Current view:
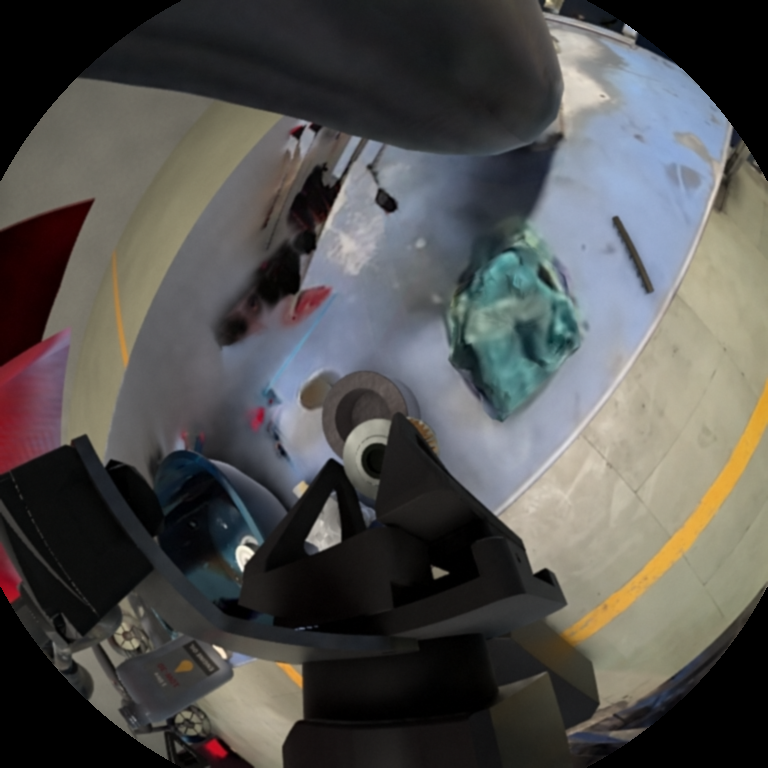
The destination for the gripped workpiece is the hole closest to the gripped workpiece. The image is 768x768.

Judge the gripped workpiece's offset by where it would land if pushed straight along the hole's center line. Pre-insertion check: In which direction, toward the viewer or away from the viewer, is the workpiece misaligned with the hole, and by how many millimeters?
Toward the viewer, 30.6 mm

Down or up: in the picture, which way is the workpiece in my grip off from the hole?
down

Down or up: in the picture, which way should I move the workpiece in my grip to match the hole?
up

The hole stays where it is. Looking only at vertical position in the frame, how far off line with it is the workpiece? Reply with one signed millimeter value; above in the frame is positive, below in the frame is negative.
-25.9 mm
